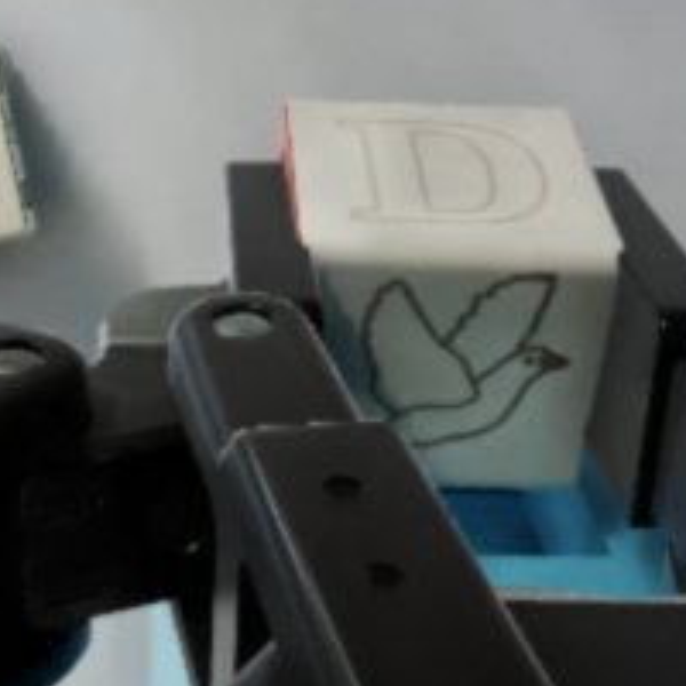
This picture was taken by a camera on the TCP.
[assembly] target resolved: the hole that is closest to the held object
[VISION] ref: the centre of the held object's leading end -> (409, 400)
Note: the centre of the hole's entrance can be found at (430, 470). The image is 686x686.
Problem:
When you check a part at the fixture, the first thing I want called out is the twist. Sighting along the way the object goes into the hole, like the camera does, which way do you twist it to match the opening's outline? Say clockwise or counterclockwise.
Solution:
counterclockwise
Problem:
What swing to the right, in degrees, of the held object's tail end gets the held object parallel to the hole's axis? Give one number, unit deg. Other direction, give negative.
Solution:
-1
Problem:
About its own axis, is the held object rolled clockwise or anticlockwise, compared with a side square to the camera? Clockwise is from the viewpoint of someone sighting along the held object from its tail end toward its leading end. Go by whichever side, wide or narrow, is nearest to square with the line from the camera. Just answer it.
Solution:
Anticlockwise
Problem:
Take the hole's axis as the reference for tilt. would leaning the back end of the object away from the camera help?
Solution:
yes
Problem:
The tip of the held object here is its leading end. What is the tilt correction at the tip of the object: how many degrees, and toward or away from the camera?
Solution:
8° toward the camera
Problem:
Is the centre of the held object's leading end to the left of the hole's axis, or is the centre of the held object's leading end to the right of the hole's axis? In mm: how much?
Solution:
Left, 3.2 mm
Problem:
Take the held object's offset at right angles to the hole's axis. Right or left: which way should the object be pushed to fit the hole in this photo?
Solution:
It should be pushed to the right.
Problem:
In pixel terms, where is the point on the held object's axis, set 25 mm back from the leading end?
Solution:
(438, 209)
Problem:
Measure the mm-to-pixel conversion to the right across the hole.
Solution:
9.1
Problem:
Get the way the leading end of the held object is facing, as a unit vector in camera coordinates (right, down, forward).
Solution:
[-0.02, 0.84, 0.54]
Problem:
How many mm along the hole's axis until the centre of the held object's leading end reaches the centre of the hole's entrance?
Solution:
8.5 mm
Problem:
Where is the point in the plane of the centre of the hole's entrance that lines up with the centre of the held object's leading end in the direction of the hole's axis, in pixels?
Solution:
(401, 464)
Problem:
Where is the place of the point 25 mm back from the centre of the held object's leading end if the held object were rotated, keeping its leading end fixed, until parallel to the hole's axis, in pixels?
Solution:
(435, 192)
